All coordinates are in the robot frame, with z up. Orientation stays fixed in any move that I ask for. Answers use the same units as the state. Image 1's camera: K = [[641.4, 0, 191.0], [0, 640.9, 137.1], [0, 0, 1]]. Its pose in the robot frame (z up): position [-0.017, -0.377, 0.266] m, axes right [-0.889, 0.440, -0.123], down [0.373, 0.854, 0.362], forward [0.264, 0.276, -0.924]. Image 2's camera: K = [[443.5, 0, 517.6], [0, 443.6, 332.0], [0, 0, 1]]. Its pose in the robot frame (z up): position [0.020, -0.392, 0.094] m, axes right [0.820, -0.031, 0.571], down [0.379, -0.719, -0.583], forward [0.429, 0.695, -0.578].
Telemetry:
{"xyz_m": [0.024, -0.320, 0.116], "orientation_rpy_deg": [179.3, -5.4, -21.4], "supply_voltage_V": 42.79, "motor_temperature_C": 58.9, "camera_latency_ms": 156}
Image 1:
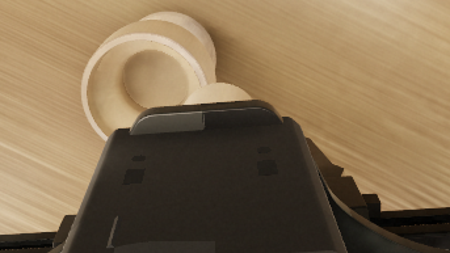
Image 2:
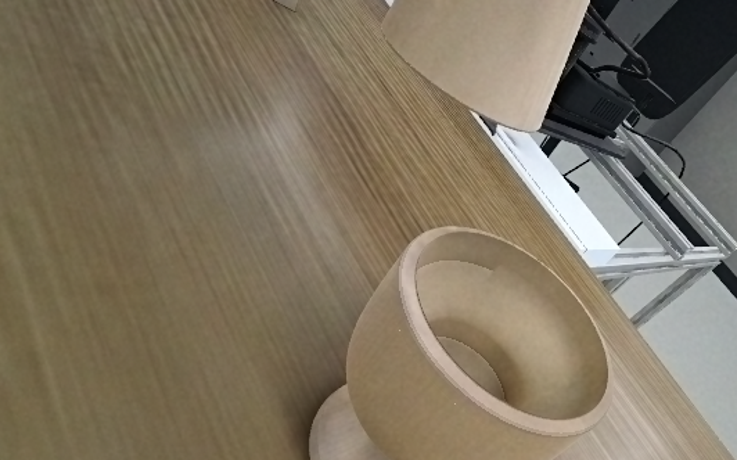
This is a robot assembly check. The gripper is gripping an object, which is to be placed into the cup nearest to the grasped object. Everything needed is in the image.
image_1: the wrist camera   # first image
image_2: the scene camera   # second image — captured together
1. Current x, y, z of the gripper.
[0.024, -0.320, 0.116]

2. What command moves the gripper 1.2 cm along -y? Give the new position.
[0.024, -0.332, 0.116]
